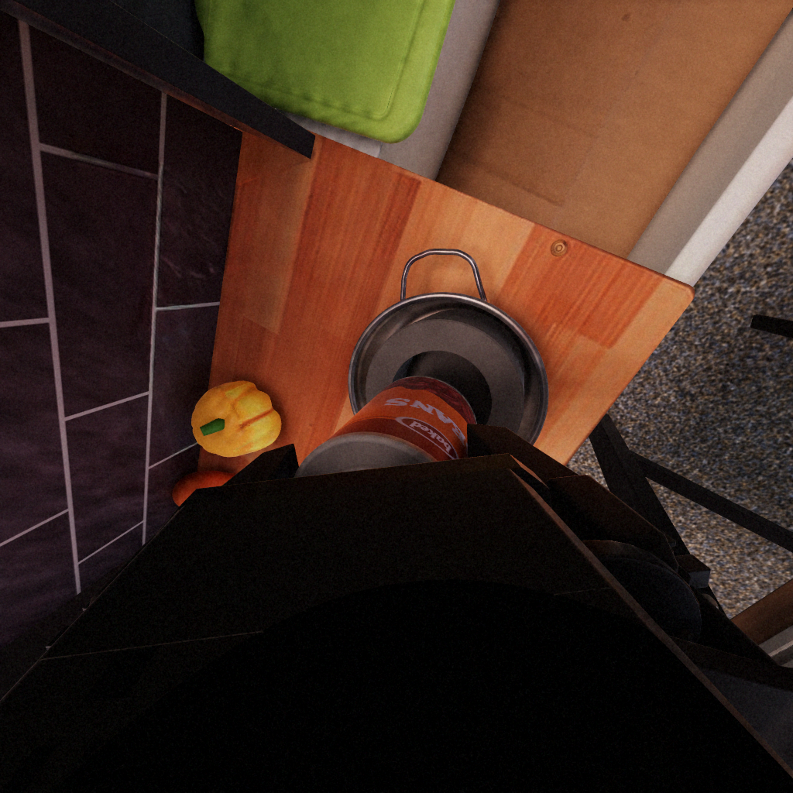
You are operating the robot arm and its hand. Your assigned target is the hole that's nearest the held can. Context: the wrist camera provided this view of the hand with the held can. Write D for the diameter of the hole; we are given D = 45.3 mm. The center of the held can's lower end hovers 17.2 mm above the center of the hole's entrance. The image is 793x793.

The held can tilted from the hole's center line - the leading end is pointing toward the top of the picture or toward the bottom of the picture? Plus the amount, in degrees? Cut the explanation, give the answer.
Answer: 4 degrees down
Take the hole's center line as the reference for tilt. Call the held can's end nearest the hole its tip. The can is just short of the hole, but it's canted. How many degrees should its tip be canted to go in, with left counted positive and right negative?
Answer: -5°
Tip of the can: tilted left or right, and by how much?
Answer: Left by 5°
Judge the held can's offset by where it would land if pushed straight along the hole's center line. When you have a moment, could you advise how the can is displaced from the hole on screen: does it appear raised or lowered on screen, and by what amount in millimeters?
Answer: Lowered, 6 mm
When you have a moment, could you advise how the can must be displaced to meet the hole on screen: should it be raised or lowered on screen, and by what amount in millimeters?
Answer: Raised, 6 mm
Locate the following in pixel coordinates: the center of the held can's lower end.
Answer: (421, 429)
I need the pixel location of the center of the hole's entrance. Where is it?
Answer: (438, 401)
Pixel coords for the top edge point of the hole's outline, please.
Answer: (440, 350)
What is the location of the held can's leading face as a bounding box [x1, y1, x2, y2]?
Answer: [369, 375, 477, 478]
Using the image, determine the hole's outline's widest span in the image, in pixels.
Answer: 104
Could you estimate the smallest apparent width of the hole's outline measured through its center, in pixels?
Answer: 94
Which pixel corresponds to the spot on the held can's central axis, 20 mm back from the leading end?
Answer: (410, 449)
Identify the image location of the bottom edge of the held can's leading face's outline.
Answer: (419, 477)
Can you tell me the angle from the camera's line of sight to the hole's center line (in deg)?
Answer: 24
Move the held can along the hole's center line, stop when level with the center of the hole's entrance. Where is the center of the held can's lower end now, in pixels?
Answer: (431, 413)
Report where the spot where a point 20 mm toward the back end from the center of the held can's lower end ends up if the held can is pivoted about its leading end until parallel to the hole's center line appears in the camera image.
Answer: (405, 452)
